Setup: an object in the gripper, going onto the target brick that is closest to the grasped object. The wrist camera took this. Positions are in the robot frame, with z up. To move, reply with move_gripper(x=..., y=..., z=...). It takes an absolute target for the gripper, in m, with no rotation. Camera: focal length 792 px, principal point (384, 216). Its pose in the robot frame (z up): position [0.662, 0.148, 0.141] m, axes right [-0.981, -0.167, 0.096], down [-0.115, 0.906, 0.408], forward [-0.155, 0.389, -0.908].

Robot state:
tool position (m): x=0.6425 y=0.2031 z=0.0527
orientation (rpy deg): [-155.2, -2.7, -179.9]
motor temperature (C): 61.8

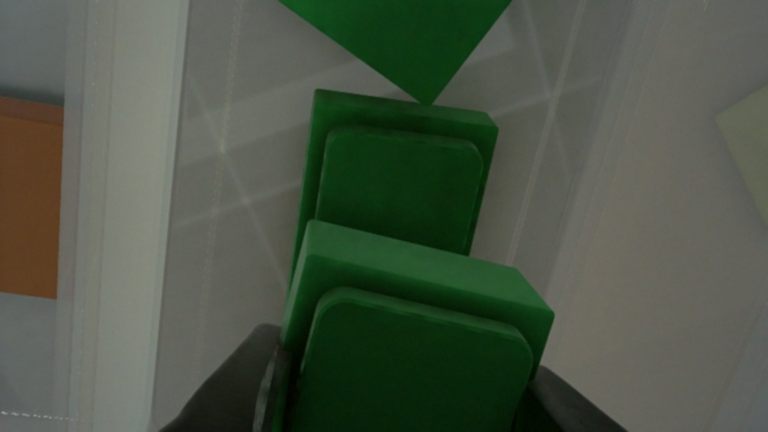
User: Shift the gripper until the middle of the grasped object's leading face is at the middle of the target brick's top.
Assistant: move_gripper(x=0.6405, y=0.2079, z=0.0292)
